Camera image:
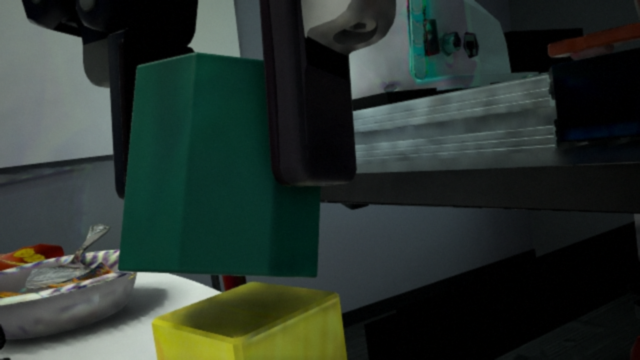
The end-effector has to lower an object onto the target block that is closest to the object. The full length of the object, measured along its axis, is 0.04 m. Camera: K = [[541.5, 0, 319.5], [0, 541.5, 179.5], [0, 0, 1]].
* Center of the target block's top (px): [245, 305]
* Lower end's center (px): [219, 274]
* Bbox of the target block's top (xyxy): [146, 280, 343, 342]
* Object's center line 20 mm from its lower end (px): [225, 178]
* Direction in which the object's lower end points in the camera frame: [-0.03, 0.98, -0.18]
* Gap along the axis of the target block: 8.8 mm
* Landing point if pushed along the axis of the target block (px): [225, 316]
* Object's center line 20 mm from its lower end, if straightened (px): [205, 178]
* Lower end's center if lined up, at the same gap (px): [239, 265]
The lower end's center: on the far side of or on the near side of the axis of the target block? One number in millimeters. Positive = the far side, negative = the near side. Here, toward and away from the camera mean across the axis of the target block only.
-5.1
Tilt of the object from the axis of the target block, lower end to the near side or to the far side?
Near side
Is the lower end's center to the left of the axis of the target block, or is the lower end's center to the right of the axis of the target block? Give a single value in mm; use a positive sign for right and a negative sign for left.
-4.4
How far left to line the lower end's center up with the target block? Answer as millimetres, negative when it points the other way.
-4.4
